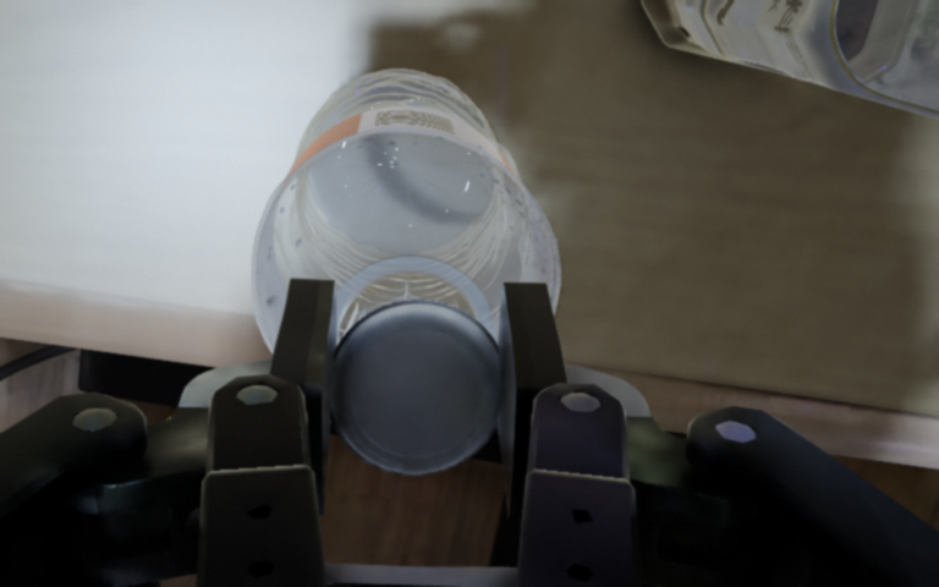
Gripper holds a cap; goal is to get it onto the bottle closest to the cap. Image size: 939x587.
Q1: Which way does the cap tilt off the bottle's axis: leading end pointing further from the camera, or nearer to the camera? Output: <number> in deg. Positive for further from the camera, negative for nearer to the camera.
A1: +17.0

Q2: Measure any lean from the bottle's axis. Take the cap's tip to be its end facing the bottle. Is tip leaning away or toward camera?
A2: away

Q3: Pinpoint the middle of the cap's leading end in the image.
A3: (417,385)

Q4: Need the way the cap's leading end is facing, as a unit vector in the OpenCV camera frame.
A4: [-0.06, 0.01, 1.00]

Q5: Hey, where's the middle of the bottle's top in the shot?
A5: (407,359)

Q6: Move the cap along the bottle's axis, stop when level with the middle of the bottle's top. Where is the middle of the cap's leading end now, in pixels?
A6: (415,360)

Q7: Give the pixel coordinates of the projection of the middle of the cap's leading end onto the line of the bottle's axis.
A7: (408,384)

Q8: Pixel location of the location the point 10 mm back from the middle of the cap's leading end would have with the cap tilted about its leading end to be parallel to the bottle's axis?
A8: (419,408)

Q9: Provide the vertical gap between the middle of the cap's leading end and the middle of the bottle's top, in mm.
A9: 11.8

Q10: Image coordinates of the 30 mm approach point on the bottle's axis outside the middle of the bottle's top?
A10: (410,429)
